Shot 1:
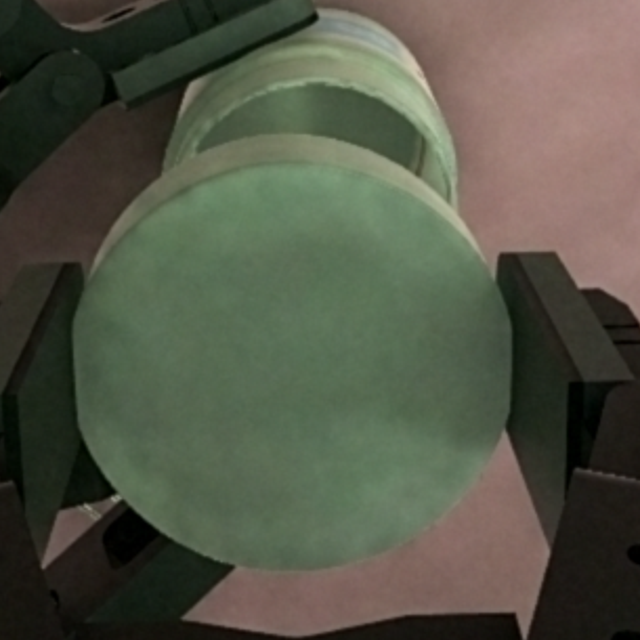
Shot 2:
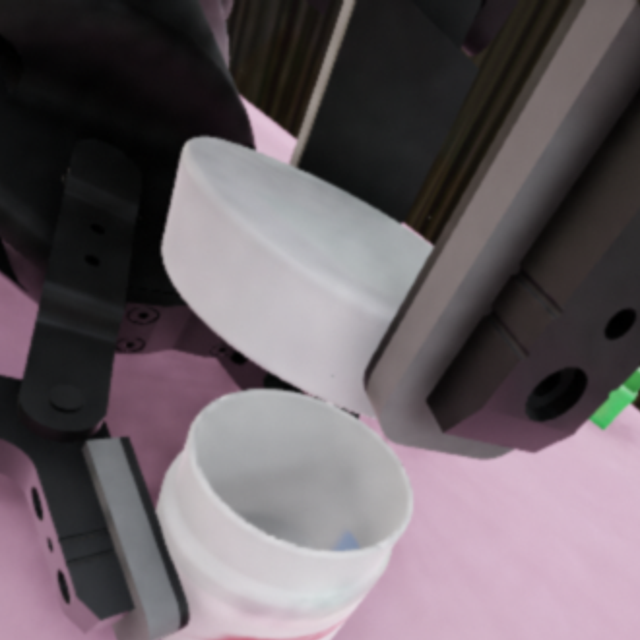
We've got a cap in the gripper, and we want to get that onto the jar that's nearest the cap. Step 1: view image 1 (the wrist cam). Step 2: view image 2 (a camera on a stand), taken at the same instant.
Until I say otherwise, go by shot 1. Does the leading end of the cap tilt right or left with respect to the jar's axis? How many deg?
0°
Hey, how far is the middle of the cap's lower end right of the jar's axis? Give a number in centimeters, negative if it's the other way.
-0.4
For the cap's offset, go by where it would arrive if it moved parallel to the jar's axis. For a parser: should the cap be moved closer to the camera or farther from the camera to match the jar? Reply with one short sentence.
It should be moved closer to the camera.
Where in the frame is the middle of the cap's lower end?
(289,328)
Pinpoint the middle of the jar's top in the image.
(310,216)
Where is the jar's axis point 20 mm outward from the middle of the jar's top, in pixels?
(313,269)
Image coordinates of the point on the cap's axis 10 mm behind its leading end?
(289,364)
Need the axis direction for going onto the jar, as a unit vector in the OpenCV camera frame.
[-0.01, -0.22, 0.98]
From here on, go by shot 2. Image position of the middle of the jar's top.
(316,460)
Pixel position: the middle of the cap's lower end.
(351,322)
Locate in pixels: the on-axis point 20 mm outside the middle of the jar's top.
(355,384)
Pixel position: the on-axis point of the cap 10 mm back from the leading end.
(377,267)
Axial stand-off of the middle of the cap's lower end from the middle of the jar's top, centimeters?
2.9 cm
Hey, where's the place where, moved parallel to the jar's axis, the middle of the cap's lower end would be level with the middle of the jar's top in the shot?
(293,446)
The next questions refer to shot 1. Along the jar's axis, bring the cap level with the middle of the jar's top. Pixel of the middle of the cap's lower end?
(288,241)
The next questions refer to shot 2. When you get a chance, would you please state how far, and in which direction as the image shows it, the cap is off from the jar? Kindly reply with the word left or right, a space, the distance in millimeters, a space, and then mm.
left 5 mm
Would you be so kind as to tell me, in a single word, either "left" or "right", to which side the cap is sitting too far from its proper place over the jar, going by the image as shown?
left
